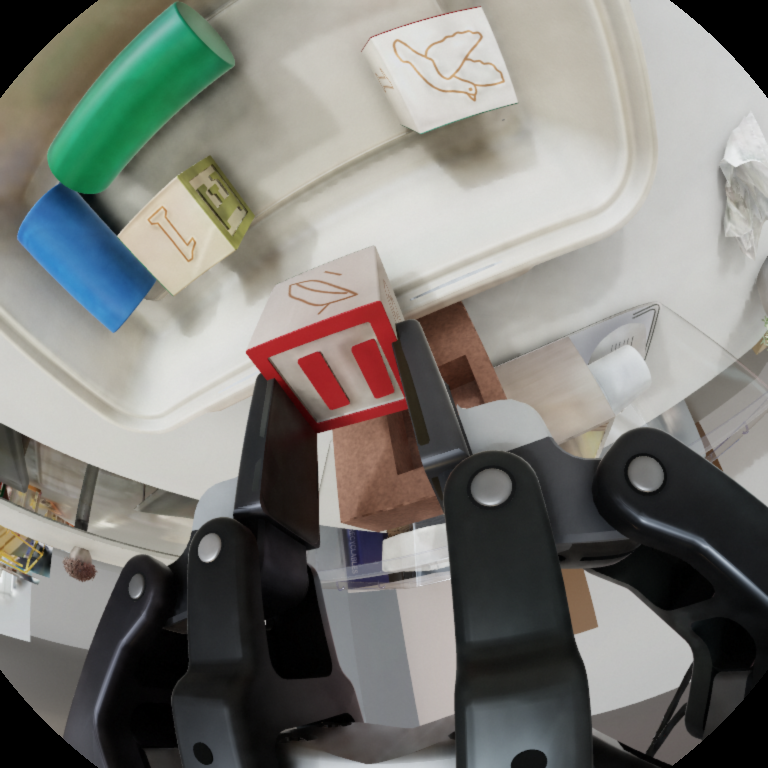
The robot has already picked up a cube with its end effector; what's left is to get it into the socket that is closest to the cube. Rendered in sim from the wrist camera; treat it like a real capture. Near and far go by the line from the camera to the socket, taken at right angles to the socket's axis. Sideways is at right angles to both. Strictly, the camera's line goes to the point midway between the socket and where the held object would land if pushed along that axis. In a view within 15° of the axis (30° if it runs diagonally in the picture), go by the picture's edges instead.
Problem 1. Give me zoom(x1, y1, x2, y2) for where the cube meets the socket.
zoom(210, 220, 540, 550)
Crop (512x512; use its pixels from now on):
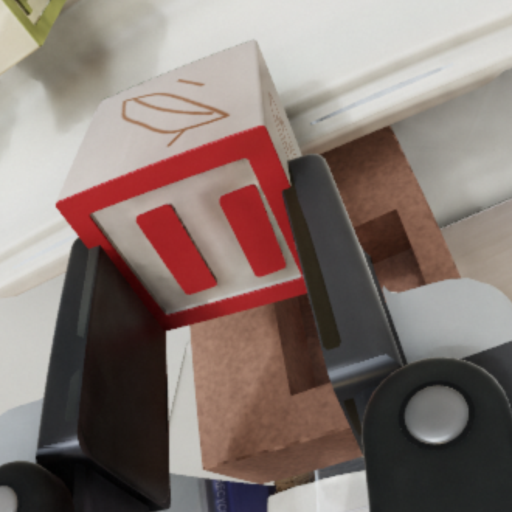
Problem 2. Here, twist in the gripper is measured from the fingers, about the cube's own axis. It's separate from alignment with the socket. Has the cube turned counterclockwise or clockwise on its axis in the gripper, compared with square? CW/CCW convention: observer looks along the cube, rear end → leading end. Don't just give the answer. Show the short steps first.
Across its leading end, its midline runs from (164, 270) to (319, 223)
Square in the fingers, that would run from (164, 274) to (318, 219)
So it's rolled about 5° clockwise
=> clockwise
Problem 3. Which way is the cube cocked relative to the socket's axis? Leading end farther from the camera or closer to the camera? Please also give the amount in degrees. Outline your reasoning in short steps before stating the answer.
If it were straight, the cube would be seen about 45° from end-on
It's seen about 50° from end-on
Its rear end leans 50 - 45 = 5° farther from the camera, so its leading end points closer to the camera
=> closer, 5 degrees
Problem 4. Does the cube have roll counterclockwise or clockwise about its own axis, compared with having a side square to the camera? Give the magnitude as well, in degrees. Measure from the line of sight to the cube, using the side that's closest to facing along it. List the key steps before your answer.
Across its leading end, its midline runs from (164, 270) to (319, 223)
Square to the camera, that would run from (166, 287) to (311, 207)
So it's rolled about 19° clockwise
=> clockwise, 19 degrees
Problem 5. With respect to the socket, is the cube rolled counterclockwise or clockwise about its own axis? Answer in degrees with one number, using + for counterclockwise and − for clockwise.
-1
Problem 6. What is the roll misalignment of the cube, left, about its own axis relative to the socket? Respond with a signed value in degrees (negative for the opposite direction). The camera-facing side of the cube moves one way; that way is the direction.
1
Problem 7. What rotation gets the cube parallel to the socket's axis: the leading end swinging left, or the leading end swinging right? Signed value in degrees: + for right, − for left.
13
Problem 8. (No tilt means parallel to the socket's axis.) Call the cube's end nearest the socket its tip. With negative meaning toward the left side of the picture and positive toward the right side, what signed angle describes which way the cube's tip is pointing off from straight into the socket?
-13°
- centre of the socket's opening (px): (347, 298)
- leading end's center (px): (238, 247)
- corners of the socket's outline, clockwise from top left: (266, 266), (396, 208), (446, 338), (290, 396)
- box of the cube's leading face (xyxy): [157, 174, 331, 334]
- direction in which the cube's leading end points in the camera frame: [0.33, 0.67, 0.67]
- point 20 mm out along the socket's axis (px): (310, 254)
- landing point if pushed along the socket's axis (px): (310, 316)
